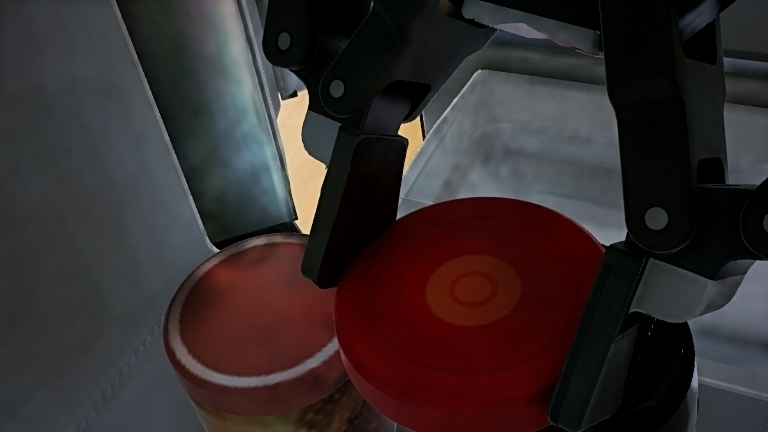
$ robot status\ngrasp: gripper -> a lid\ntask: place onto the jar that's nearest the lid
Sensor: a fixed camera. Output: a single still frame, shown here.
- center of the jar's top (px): (551, 321)
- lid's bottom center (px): (477, 321)
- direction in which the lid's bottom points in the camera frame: [0.16, 0.73, 0.67]
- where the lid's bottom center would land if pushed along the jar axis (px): (478, 328)
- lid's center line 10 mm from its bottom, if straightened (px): (474, 292)

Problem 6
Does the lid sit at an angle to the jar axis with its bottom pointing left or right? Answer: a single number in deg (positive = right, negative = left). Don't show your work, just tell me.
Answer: +1

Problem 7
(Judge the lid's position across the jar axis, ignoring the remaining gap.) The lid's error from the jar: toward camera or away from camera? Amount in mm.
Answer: Toward camera, 1 mm.

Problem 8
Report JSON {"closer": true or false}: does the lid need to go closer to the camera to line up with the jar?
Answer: {"closer": false}

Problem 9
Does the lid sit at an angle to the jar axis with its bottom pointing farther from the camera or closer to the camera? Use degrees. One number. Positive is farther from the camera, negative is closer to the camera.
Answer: -1

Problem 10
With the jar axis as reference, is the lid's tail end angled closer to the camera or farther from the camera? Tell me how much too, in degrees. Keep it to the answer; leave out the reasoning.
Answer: 1° farther
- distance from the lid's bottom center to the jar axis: 17 mm
